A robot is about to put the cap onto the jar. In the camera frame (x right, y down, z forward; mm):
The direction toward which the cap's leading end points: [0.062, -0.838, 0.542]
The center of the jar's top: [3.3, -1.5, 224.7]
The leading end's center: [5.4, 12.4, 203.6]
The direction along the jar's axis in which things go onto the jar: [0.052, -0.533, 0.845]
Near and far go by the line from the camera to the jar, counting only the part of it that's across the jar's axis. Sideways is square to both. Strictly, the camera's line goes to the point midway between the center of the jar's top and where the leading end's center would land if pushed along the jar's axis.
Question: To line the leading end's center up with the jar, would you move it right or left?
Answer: left
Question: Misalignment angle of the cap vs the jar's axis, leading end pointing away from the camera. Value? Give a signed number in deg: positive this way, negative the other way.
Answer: -25
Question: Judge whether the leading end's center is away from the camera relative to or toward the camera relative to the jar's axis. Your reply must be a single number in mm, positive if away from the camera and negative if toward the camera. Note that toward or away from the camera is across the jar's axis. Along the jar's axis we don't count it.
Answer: +0.3
